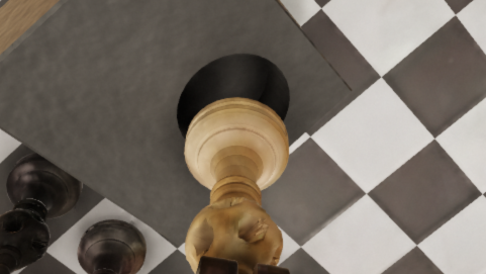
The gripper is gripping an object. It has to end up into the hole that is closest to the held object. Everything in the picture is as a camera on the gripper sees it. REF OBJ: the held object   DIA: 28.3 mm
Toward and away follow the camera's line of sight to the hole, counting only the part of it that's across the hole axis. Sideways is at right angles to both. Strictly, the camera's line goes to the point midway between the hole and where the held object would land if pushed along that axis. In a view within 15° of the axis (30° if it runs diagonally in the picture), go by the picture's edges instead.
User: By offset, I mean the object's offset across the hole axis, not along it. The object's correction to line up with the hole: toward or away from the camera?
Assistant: Toward

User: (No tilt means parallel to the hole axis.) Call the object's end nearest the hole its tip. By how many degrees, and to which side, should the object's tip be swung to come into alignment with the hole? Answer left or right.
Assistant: 17 degrees, left

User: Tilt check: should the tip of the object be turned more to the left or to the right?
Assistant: left

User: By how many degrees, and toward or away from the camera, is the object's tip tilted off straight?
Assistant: 9 degrees, away from the camera.

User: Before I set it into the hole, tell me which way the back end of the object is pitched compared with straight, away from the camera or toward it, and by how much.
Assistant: Toward the camera by 9°
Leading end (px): [237, 140]
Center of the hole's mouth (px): [235, 107]
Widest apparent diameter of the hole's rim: 118 px
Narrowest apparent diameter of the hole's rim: 97 px
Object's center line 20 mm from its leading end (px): [236, 182]
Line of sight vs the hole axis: 34°
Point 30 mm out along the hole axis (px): [272, 163]
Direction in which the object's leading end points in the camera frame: [-0.09, -0.50, 0.86]
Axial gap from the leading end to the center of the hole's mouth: 9.1 mm
